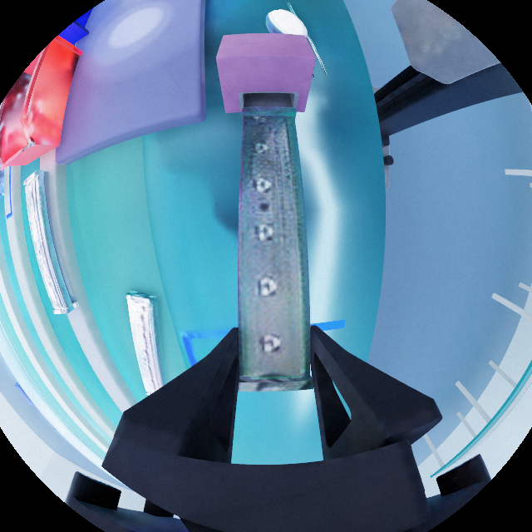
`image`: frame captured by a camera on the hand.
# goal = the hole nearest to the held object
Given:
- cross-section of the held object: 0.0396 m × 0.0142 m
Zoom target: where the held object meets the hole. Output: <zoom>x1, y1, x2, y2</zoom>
<zoom>130, 60, 370, 300</zoom>
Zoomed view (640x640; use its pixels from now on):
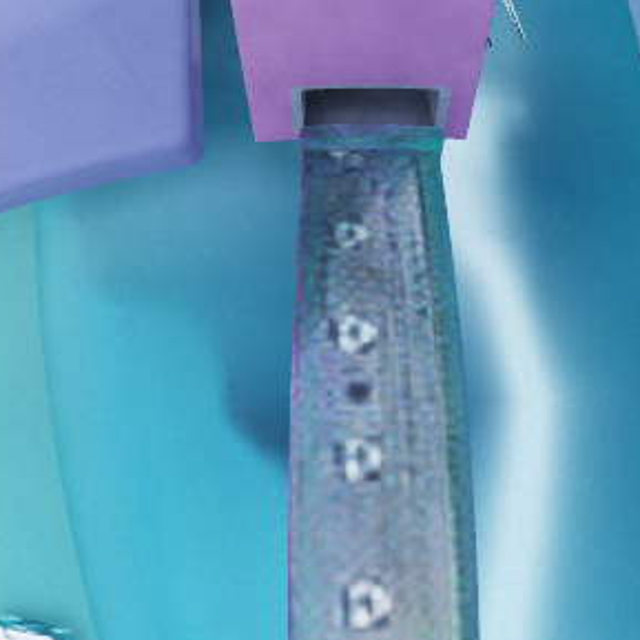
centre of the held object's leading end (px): x=371, y=141
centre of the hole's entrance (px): x=370, y=107
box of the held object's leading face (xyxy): [300, 124, 443, 160]
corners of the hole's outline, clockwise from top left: x=300, y=89, x=440, y=89, x=434, y=128, x=304, y=128
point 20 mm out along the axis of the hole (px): x=373, y=145
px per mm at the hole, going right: 3.2
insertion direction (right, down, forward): [-0.04, -0.99, 0.16]
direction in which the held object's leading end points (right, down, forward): [-0.01, -0.99, 0.16]
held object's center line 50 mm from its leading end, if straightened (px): x=380, y=270
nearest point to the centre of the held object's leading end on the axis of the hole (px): x=373, y=148
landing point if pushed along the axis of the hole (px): x=368, y=101
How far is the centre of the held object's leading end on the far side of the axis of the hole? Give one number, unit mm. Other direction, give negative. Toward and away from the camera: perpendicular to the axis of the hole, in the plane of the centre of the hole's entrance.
-2.8
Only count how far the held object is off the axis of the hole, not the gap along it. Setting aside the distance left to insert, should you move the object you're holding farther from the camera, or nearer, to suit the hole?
Farther
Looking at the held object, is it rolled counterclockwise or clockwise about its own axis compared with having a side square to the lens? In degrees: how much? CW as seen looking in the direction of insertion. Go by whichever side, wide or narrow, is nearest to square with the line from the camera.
clockwise, 2.7 degrees
